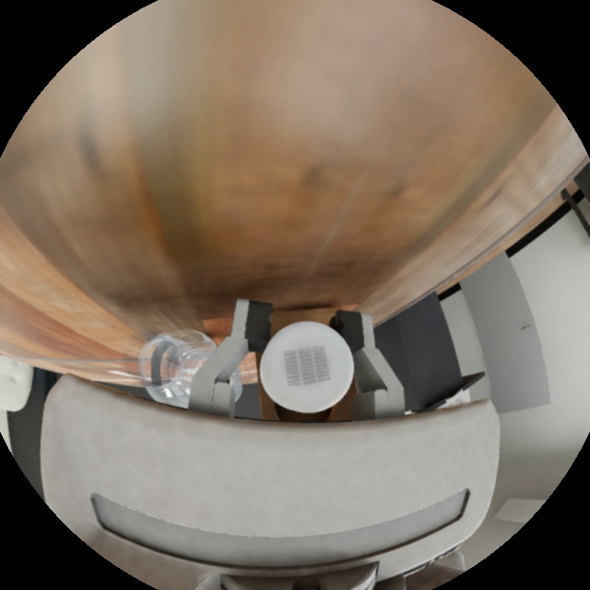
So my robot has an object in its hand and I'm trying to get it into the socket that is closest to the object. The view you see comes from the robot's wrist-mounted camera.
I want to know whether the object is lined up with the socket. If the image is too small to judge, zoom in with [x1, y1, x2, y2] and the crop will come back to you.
[220, 290, 420, 490]
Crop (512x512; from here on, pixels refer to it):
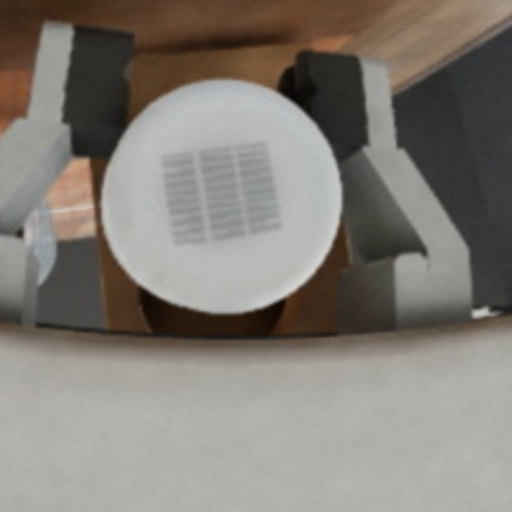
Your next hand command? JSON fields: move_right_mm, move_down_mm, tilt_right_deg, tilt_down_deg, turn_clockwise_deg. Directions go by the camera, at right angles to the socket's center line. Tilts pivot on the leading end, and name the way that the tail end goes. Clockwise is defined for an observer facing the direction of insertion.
{"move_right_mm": 7.7, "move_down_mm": 17.3, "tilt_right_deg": -4, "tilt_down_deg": 1, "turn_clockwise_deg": 0}
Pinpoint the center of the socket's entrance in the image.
(221, 293)
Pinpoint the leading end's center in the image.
(205, 204)
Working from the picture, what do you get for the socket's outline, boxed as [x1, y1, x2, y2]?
[139, 214, 299, 370]
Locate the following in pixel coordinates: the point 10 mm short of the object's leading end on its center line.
(218, 199)
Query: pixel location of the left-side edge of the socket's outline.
(138, 293)
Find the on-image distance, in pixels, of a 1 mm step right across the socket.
4.6
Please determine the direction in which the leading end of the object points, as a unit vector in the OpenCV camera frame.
[-0.17, 0.41, 0.90]
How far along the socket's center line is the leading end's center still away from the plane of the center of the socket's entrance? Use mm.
Can't tell exactly when looking along the axis: roughly 25 to 39 mm. A side view would settle it.
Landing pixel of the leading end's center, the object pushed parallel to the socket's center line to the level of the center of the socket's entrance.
(186, 216)
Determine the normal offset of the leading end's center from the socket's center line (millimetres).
19
